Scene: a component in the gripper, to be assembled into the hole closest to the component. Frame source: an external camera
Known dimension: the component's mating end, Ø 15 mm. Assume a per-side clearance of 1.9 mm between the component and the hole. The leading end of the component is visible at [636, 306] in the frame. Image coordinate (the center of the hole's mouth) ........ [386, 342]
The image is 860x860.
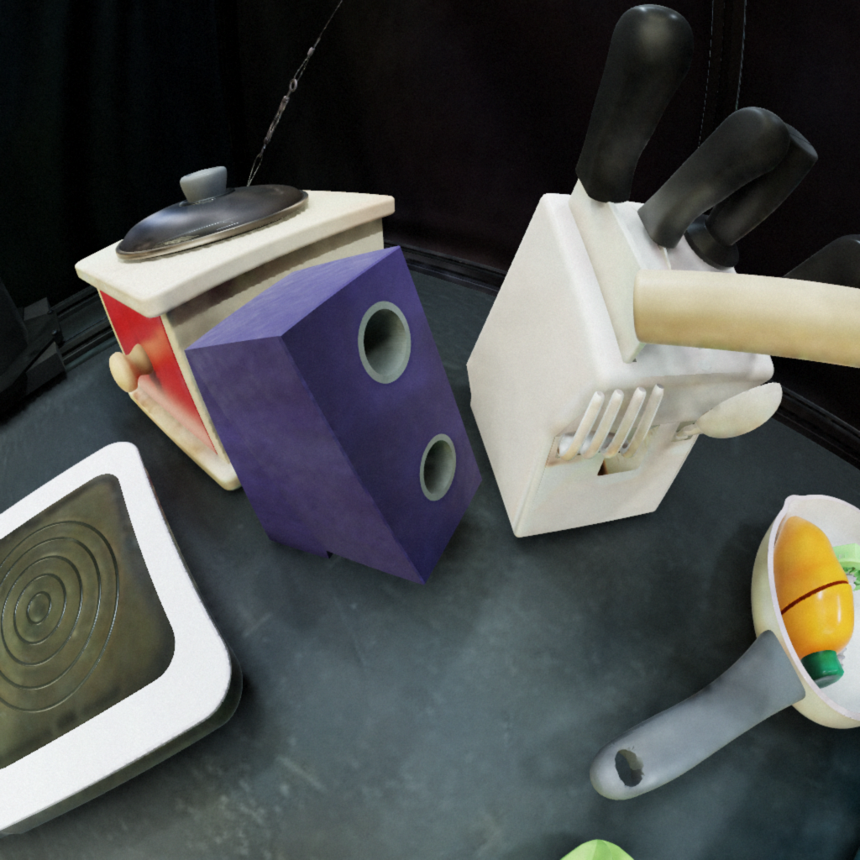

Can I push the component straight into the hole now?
Not yet. Move the component 6.6 mm toward the bottom of the picture and 4.5 mm further from the camera. Then guide it straight in.

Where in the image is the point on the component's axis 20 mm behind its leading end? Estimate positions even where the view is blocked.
[735, 312]

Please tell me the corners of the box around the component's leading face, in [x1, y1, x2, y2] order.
[632, 269, 640, 342]

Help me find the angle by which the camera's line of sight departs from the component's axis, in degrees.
83.1

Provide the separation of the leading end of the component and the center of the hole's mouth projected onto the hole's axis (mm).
66.2

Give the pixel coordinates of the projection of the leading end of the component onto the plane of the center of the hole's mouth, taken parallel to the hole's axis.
[374, 318]
